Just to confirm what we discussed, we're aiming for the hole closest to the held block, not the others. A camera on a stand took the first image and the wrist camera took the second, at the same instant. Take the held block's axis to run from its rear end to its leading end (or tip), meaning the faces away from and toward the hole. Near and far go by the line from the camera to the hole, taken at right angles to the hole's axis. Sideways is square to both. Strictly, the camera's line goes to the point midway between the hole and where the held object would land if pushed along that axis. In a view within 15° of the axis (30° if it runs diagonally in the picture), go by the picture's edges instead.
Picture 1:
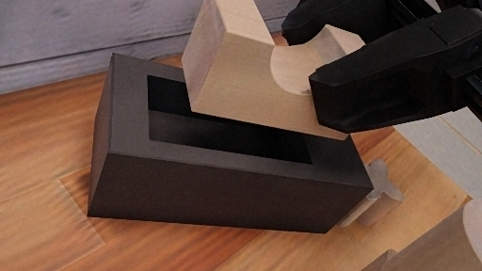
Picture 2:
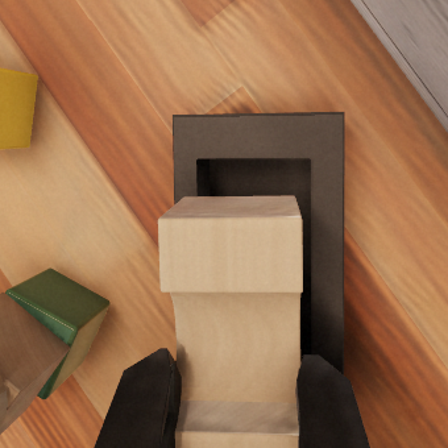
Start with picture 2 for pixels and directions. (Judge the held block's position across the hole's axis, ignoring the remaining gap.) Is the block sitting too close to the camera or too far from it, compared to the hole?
Too far
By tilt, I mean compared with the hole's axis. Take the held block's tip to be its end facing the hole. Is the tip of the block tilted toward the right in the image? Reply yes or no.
no
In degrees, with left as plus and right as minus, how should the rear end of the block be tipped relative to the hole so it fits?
+5°
